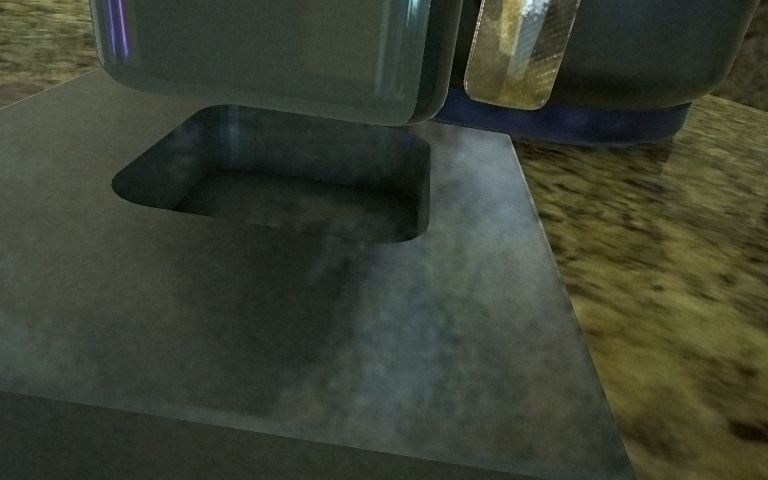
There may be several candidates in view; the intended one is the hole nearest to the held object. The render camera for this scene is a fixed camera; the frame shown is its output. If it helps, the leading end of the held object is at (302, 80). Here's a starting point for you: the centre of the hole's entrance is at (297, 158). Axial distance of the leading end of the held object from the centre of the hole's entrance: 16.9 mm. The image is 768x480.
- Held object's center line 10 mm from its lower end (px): (304, 26)
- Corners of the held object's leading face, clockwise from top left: (91, 92), (219, 41), (437, 71), (433, 141)
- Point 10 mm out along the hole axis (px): (299, 113)
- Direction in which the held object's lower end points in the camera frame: [-0.11, 0.87, 0.48]
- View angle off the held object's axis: 77.0 degrees
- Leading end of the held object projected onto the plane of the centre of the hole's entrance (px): (297, 158)
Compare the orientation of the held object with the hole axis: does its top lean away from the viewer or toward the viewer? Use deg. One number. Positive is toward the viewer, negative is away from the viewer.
-2.2
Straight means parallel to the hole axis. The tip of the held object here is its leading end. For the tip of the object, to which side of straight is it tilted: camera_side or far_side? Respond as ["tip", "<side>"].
["tip", "camera_side"]
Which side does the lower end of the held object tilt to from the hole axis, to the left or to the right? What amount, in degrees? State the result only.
Right, 1.2 degrees
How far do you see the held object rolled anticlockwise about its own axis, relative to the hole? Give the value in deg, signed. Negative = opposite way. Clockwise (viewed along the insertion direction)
-1.2
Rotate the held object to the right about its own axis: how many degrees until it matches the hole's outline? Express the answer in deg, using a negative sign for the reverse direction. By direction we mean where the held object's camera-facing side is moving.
1.2
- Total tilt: 2.5 degrees
